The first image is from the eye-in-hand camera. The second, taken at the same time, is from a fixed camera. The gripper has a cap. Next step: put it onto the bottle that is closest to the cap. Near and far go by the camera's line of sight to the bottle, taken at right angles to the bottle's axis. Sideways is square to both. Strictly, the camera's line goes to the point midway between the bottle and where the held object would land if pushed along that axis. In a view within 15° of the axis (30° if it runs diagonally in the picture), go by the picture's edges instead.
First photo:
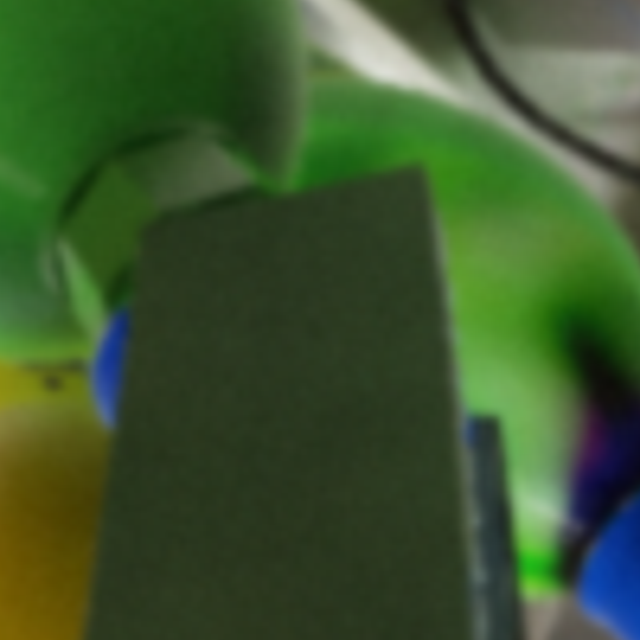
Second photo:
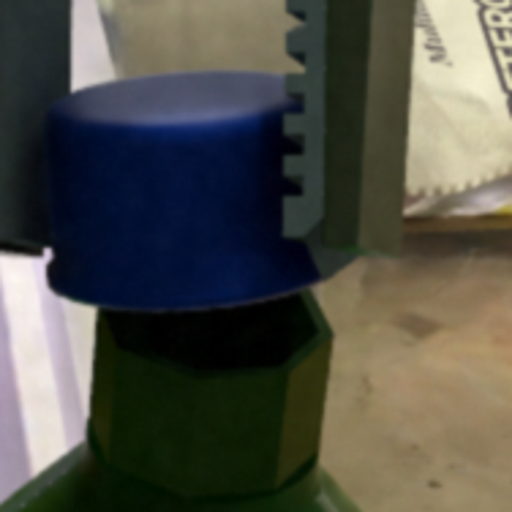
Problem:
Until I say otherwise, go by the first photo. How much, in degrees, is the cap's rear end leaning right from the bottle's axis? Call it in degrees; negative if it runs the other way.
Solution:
-14

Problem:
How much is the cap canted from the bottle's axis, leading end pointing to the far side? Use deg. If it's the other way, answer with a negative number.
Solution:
-10

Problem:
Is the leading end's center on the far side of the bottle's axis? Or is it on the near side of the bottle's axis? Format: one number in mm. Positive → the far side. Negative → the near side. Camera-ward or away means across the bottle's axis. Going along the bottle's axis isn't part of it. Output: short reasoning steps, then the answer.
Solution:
The first photo: leading end at (254, 347), bottle at (223, 303)
The second photo: leading end at (197, 267), bottle at (215, 315)
Let g be the gap along the axis, d the offset away from the first photo's camera, and s the offset to the right in the first photo
s ≈ -0.6 mm
In the first photo it looks 5.2 mm out along the axis: 0.6 g + 0.8 d = 5.2
In the second photo it looks 4.9 mm out along the axis: 0.85 g - 0.52 s = 4.9
Solving: g = 5.4 mm, d = 2.5 mm
Answer: 2.5
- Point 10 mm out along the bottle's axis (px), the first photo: (267, 351)
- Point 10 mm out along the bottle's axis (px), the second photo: (224, 234)
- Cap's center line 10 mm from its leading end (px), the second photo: (189, 175)
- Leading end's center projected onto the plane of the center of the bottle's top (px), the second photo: (193, 310)
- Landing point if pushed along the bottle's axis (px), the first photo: (232, 322)
